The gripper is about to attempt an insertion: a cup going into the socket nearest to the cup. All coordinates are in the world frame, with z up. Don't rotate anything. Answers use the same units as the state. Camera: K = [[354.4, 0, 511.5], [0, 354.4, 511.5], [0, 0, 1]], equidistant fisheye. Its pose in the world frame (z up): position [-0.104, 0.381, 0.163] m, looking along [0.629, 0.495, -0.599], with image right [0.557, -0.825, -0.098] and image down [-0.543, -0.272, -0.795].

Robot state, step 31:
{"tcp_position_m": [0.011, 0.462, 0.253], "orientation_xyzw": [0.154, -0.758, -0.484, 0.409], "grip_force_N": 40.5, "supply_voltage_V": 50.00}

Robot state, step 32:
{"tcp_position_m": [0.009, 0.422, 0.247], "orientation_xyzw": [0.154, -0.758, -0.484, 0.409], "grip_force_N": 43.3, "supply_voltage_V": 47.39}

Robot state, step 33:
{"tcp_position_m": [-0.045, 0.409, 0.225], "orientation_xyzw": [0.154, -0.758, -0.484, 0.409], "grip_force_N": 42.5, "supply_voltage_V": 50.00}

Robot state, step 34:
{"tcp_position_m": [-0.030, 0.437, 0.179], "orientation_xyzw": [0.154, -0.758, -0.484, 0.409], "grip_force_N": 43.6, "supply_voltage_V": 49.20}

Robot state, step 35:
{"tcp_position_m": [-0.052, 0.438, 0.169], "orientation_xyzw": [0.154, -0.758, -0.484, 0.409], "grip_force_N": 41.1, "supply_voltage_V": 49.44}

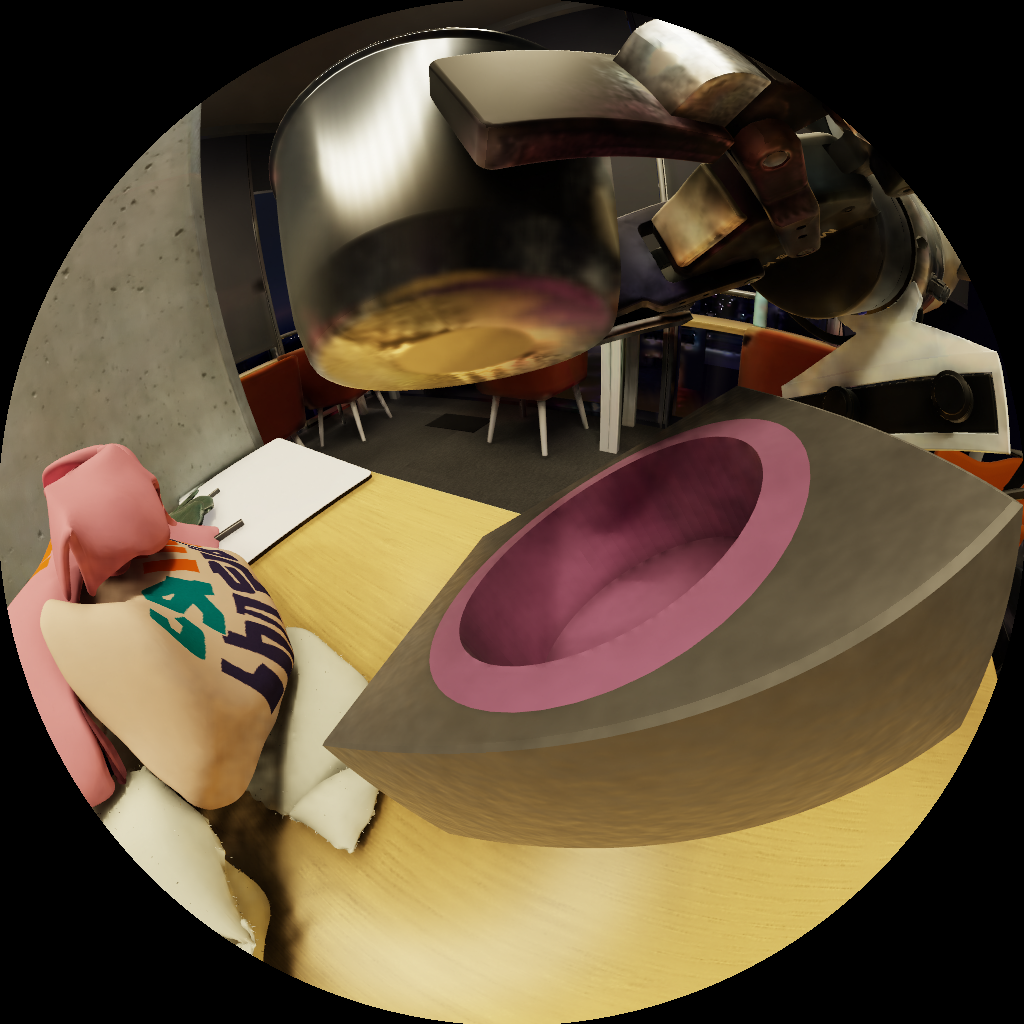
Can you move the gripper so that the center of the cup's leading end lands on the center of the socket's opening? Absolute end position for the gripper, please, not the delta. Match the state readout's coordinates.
[-0.048, 0.413, 0.133]
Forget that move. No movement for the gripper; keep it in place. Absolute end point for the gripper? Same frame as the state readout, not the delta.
[-0.052, 0.438, 0.169]
